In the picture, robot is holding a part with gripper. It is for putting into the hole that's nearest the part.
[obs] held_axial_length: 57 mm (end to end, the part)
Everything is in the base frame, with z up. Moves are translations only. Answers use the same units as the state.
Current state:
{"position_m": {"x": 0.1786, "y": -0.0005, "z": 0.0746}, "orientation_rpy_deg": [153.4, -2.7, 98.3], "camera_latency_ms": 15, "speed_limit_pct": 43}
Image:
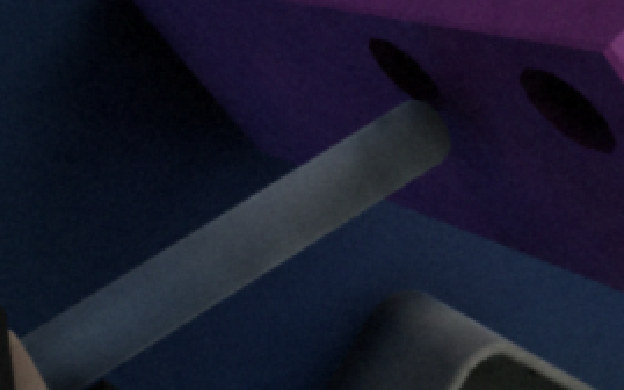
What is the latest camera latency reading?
15 ms

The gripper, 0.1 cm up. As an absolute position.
{"x": 0.1786, "y": -0.0005, "z": 0.0756}
